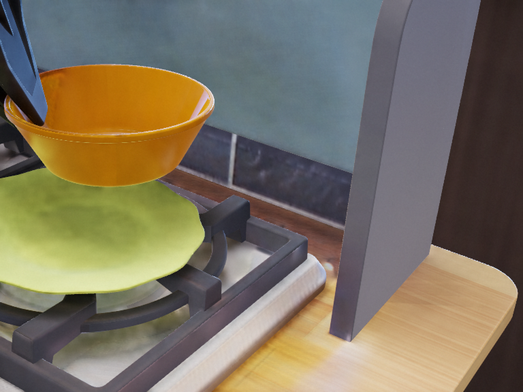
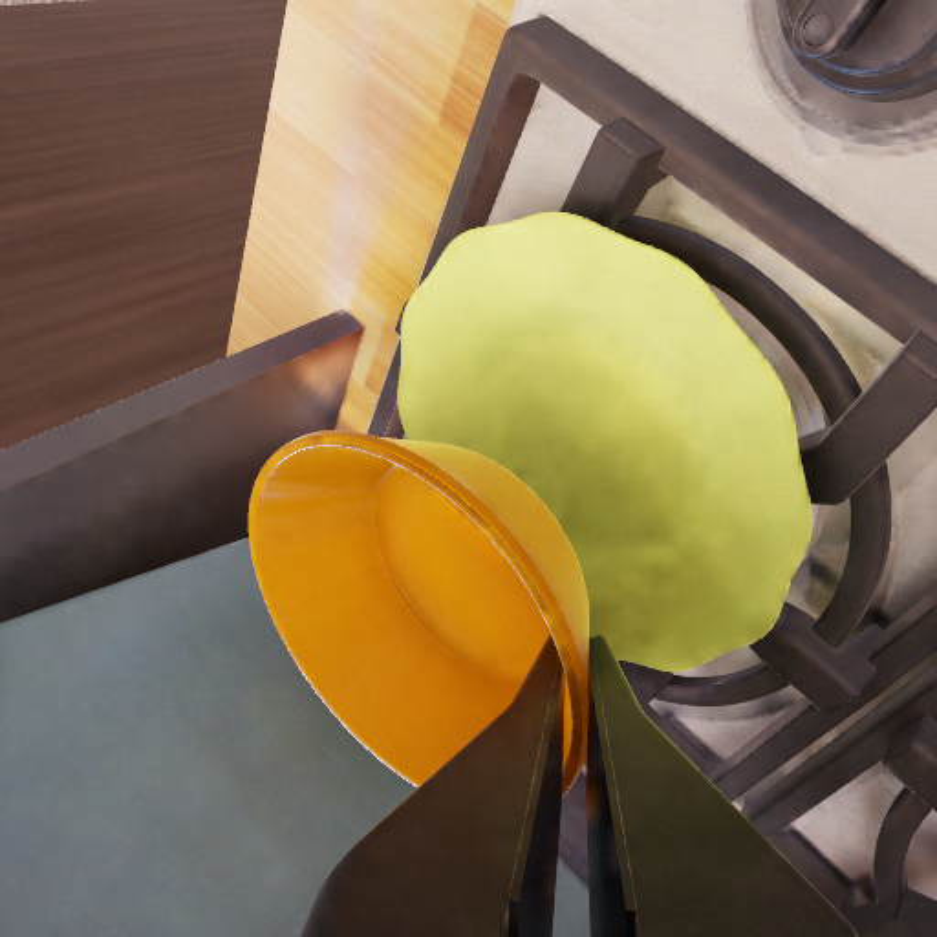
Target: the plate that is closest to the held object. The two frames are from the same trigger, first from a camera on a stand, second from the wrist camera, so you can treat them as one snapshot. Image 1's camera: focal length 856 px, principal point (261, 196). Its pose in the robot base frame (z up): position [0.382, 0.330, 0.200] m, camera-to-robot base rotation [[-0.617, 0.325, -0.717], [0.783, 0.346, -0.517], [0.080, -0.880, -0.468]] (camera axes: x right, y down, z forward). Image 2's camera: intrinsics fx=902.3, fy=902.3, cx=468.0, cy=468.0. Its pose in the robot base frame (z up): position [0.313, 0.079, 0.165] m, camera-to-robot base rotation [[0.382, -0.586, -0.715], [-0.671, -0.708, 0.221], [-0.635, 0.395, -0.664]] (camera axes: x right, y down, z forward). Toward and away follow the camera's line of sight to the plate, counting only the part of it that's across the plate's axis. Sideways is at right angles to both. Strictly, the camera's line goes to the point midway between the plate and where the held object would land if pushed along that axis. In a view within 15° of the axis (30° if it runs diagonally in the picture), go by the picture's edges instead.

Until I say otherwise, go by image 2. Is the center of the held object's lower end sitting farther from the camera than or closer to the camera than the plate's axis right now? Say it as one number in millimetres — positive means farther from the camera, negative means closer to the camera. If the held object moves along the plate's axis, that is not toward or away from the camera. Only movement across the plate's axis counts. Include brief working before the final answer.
Image 2: leading end at (479, 562), plate at (564, 467)
Image 1: leading end at (113, 160), plate at (87, 221)
Let g be the gap along the axis, d the offset away from image 2's camera, and s the offset downward in image 2
s ≈ 5.6 mm
In image 2 it looks 25.2 mm out along the axis: 0.69 g + 0.73 d - 0.02 s = 25.2
In image 1 it looks 10.4 mm across the axis (right is positive): 0.87 d - 0.5 s = 10.4
Solving: g = 20.6 mm, d = 15.2 mm
Answer: 15.2

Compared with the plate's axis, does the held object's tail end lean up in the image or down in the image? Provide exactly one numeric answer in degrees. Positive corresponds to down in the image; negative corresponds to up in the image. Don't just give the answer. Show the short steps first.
Leading end at (479, 562)
20 mm back along its center line: (417, 616)
If it were straight, that would be at (413, 611)
The difference has a component of 6.1 px down in the image
At about 5.32 px/mm, that's 6.1 / 5.32 = 1.1 mm
Its tail end leans asin(1.1 / 20) = 3° that way, so its leading end points up in the image
Answer: 3

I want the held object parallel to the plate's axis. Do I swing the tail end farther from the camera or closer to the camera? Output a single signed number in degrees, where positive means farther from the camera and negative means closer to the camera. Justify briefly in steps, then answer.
Leading end at (479, 562)
20 mm back along its center line: (417, 616)
If it were straight, that would be at (413, 611)
The difference has a component of 0.4 px closer to the camera
At about 2.97 px/mm, that's 0.4 / 2.97 = 0.1 mm
Its tail end leans asin(0.1 / 20) = 0° that way
Answer: 0

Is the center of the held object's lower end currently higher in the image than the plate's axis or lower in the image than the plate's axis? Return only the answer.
lower

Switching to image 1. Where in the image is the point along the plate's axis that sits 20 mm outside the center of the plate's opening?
(86, 176)

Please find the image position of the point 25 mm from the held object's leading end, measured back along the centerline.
(110, 100)

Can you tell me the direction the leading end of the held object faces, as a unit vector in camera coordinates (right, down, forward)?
[-0.04, 0.90, 0.43]

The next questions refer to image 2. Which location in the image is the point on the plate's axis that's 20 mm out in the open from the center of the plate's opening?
(505, 508)

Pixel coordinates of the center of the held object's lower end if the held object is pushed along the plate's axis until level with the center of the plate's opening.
(539, 518)

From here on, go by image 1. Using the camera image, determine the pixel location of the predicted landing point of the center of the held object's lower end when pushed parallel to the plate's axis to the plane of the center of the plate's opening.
(113, 205)
